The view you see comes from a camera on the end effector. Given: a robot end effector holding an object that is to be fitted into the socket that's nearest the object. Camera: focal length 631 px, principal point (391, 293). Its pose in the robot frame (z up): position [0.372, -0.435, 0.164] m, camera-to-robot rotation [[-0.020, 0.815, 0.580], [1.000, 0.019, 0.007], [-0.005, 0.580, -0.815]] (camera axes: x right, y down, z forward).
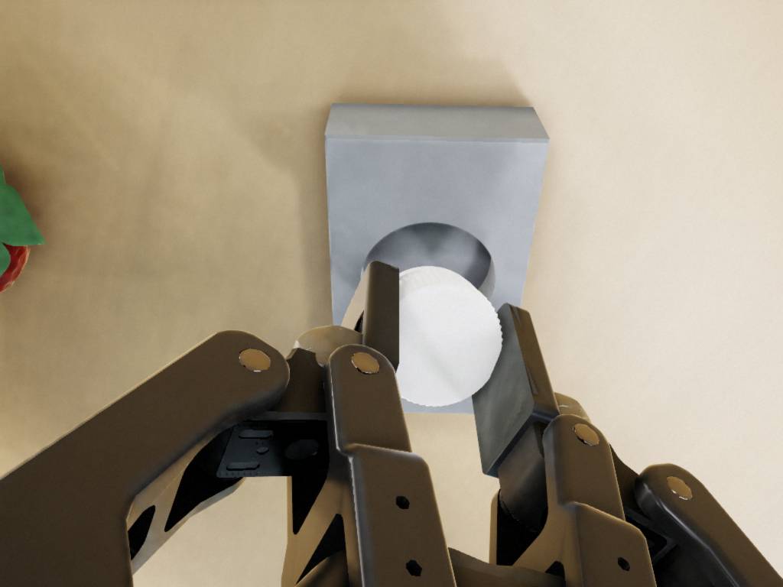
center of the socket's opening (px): (427, 281)
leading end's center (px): (425, 326)
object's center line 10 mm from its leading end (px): (434, 337)
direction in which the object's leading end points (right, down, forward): [-0.15, -0.21, 0.97]
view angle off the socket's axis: 34°
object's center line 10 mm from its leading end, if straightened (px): (427, 352)
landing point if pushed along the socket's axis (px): (423, 290)

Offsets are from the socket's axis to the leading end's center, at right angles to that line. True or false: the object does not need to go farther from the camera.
True

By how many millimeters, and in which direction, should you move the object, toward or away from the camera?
3 mm toward the camera

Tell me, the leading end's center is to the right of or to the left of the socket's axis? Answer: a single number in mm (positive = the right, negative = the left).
-1

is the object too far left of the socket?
yes

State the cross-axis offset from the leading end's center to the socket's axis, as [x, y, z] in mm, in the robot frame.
[-3.1, 1.0, 0.0]

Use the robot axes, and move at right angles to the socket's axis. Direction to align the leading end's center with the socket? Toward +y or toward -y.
+y

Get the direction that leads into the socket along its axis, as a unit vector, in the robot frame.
[0.00, 0.00, -1.00]

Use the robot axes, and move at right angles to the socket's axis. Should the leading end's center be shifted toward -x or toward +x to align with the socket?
-x

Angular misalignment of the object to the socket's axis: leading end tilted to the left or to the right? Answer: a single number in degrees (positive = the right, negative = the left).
-11

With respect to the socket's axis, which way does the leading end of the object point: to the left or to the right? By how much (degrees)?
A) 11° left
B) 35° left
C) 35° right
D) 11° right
A

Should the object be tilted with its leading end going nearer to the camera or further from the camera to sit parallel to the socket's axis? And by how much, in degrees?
22° nearer

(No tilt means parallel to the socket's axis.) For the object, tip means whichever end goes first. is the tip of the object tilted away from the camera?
yes

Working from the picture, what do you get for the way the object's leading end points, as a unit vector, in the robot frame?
[0.39, -0.14, -0.91]
